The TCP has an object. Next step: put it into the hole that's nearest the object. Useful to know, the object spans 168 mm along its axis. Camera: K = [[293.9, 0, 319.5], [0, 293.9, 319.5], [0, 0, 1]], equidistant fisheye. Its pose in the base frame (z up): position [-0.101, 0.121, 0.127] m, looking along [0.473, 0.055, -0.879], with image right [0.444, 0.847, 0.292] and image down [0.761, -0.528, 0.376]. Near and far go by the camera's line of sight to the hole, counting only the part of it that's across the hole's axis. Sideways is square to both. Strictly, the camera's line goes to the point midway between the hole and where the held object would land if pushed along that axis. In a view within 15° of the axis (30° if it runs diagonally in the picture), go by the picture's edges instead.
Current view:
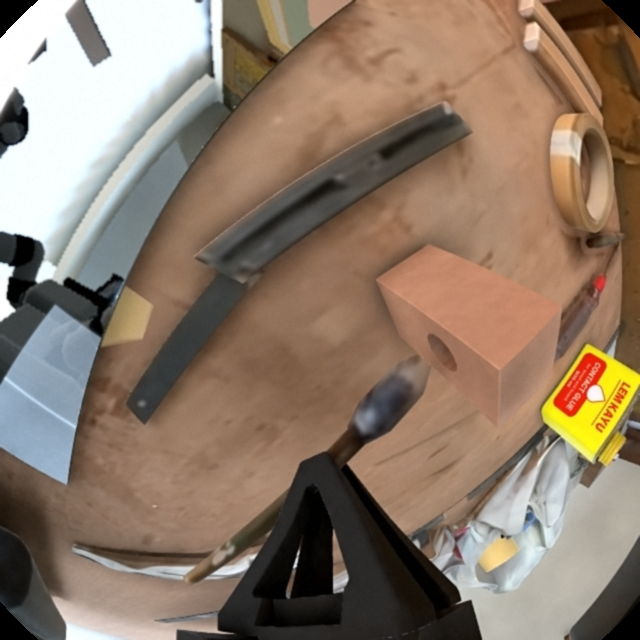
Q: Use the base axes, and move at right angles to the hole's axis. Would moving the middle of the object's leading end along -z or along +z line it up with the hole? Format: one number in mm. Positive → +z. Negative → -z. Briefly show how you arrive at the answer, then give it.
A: Move toward the bottom of the picture ≈ 1.9 mm, along [0.68, 0.02, 0.73]
Move to the far side ≈ -2.6 mm, along [0.73, 0.02, -0.68]
z: 1.9 × 0.73 + -2.6 × -0.68 = 3.2 mm
Answer: +3.2

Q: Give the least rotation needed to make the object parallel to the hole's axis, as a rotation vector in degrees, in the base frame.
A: [10, 0, -9]

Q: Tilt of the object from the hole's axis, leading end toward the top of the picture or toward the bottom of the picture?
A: up

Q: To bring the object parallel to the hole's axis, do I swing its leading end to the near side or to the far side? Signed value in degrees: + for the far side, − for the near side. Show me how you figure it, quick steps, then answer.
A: If it were straight, the object would be seen about 76° from end-on
It's seen about 76° from end-on
Its back end leans 76 - 76 = 0°
Answer: 0

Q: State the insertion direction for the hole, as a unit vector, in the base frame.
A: [-0.03, 1.00, 0.00]

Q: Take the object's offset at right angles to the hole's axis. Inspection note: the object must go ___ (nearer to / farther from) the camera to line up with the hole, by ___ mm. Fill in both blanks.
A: Nearer to, 2.6 mm

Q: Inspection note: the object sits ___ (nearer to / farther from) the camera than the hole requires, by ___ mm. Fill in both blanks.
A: Farther from, 2.6 mm

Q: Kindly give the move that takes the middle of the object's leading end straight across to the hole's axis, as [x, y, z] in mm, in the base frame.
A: [-0.6, 0.0, 3.2]

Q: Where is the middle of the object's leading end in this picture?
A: (423, 361)

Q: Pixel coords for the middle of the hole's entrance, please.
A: (441, 352)

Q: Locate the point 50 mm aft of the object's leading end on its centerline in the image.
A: (342, 451)

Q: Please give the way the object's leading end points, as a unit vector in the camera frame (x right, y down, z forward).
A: [0.69, -0.72, 0.12]

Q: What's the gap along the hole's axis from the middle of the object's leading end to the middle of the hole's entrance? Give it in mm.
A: 8.1 mm

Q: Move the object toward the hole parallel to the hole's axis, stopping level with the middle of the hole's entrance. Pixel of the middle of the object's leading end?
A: (437, 350)

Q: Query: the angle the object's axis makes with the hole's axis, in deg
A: 13 deg
